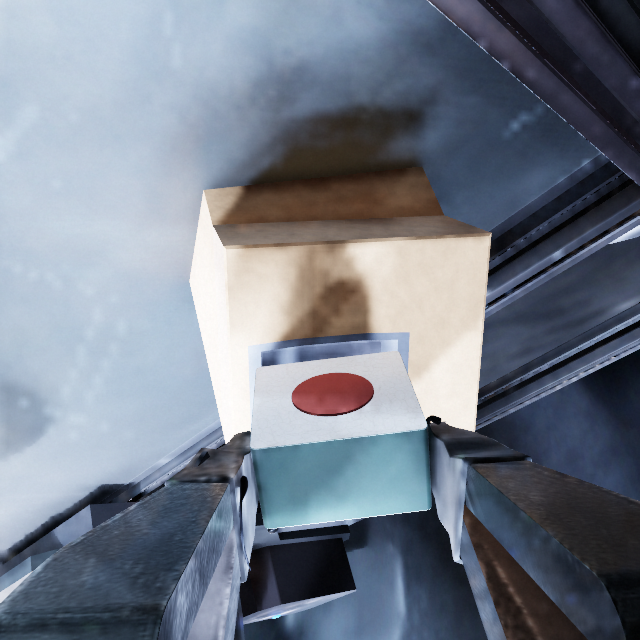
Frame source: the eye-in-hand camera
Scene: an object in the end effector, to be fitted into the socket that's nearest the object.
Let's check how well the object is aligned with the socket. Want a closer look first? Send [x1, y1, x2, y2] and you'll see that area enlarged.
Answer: [180, 300, 420, 540]
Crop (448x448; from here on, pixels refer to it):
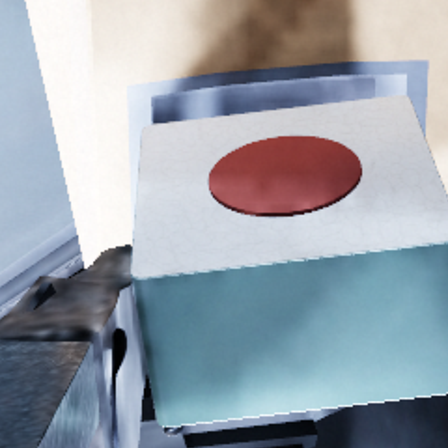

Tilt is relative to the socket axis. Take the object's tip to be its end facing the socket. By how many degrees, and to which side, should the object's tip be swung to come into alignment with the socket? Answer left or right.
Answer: 11 degrees, left

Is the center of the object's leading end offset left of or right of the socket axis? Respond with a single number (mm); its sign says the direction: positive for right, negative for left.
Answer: -1.5

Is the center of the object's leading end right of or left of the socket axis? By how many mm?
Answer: 1.5 mm left

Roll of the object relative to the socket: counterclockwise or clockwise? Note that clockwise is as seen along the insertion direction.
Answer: Counterclockwise

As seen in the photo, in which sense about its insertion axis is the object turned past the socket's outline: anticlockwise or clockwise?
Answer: anticlockwise

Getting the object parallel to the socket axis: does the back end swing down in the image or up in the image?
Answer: Up

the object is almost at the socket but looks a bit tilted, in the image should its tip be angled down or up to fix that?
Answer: its tip should be angled down.

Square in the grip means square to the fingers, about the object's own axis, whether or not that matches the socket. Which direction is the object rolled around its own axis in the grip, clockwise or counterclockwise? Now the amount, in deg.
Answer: 5 degrees counterclockwise

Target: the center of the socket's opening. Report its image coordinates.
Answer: (281, 154)

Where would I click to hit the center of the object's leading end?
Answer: (283, 175)

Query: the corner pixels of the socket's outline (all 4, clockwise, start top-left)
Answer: (150, 91), (407, 69), (401, 210), (155, 239)

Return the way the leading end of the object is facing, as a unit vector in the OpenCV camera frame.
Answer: [-0.05, -0.39, 0.92]

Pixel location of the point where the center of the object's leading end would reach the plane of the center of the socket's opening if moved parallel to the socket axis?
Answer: (271, 156)
